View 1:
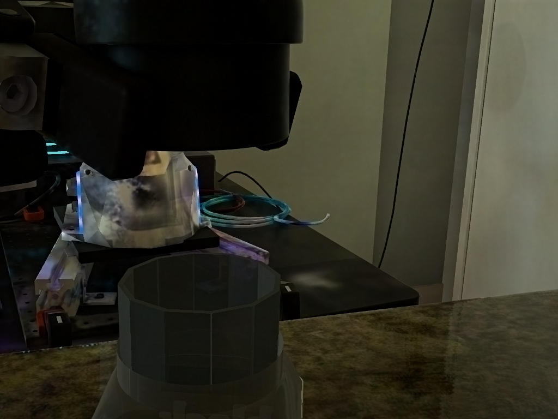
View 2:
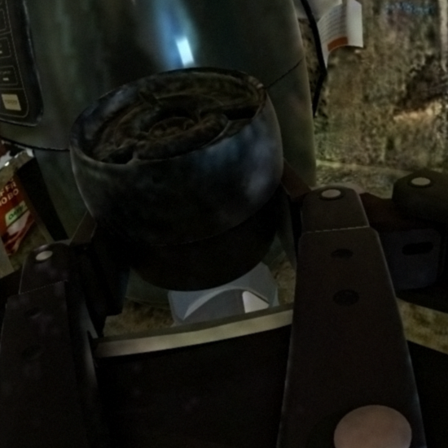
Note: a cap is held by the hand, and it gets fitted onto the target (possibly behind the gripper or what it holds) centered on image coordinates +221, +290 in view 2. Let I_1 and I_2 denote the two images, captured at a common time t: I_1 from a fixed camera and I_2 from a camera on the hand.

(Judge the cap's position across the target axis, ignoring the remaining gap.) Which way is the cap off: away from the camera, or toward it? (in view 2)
toward

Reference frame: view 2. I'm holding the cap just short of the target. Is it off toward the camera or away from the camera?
It's off toward the camera.

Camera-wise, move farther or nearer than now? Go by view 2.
Farther

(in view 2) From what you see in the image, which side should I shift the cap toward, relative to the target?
The right

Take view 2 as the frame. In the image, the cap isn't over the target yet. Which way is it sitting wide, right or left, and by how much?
Left, 2.9 mm

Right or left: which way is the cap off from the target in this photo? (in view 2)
It's off to the left.

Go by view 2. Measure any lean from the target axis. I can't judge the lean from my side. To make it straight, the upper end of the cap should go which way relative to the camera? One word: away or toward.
away
